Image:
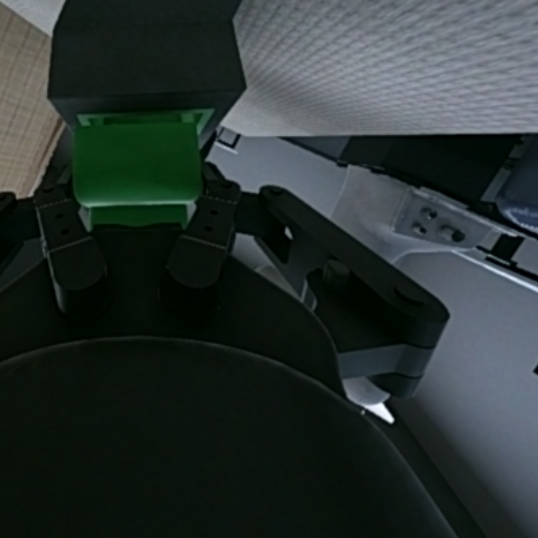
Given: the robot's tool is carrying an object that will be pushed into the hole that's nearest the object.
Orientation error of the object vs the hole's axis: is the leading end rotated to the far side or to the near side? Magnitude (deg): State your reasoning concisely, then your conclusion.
If it were straight, the object would be seen about 72° from end-on
It's seen about 71° from end-on
Its back end leans 72 - 71 = 1° to the near side, so its leading end points to the far side
Answer: 1 degree to the far side

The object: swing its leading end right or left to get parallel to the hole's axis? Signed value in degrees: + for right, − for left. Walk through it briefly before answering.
Leading end at (136, 143)
30 mm back along its center line: (137, 191)
If it were straight, that would be at (138, 192)
The difference has a component of 0.8 px left
At about 1.7 px/mm, that's 0.8 / 1.7 = 0.5 mm
Its back end leans asin(0.5 / 30) = 1° that way, so its leading end points right
Answer: -1

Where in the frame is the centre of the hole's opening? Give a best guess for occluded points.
(144, 135)

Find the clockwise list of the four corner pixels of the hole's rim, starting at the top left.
(86, 118), (204, 112), (184, 147), (102, 150)

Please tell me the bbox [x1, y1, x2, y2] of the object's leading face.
[73, 121, 196, 158]

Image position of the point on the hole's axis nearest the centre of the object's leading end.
(144, 147)

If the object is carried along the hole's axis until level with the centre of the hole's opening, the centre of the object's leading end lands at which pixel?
(135, 131)
